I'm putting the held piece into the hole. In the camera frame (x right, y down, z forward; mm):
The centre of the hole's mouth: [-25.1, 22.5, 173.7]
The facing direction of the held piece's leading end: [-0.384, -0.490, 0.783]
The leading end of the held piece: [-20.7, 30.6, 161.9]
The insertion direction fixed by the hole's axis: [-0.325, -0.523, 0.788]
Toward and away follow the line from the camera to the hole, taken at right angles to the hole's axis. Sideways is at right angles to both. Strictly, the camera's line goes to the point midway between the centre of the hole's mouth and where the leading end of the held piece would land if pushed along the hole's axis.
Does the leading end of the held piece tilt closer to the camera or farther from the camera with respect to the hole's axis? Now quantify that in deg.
1° farther
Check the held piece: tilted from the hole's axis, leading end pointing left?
Yes
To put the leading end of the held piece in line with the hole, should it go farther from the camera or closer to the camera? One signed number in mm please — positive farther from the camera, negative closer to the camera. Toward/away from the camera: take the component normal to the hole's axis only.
-0.1
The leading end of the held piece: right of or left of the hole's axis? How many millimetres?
0.6 mm left
